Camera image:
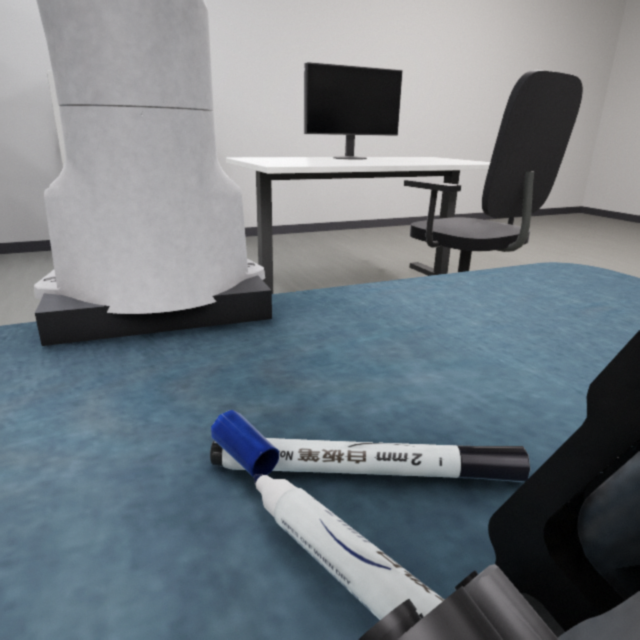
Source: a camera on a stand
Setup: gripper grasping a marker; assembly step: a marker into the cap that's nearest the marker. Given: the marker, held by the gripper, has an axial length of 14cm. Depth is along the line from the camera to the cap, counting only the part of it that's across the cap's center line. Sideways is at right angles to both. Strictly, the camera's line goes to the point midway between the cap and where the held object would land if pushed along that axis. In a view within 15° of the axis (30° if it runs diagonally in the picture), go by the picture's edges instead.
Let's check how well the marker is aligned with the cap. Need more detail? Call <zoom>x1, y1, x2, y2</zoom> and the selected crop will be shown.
<zoom>190, 430, 320, 560</zoom>
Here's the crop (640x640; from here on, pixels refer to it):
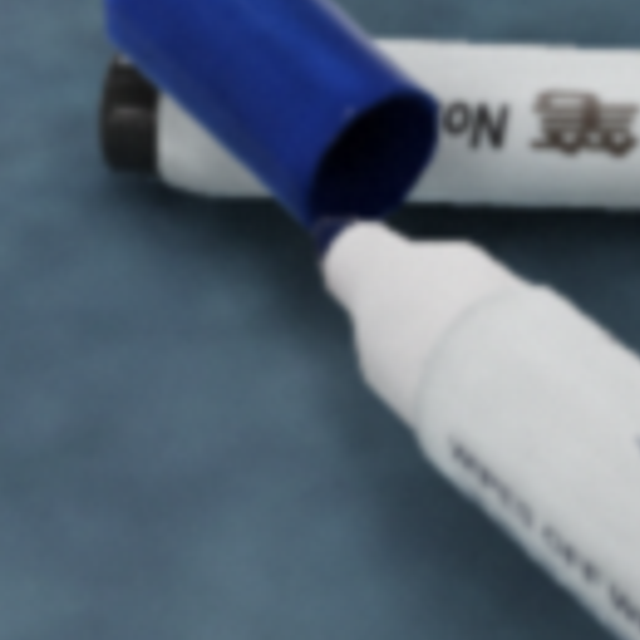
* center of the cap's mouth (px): (373, 163)
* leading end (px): (321, 227)
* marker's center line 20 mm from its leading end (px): (451, 339)
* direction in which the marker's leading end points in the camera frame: [-0.60, -0.17, 0.78]
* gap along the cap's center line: 2.4 mm
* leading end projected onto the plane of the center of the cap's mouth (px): (304, 210)

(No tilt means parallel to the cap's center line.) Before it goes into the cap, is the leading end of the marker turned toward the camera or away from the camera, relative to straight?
away

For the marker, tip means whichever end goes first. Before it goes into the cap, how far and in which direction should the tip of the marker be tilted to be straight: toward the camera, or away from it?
15° toward the camera

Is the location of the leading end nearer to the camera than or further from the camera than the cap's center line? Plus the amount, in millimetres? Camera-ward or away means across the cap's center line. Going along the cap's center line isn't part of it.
2.9 mm nearer

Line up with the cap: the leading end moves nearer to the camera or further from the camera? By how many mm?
2.9 mm further
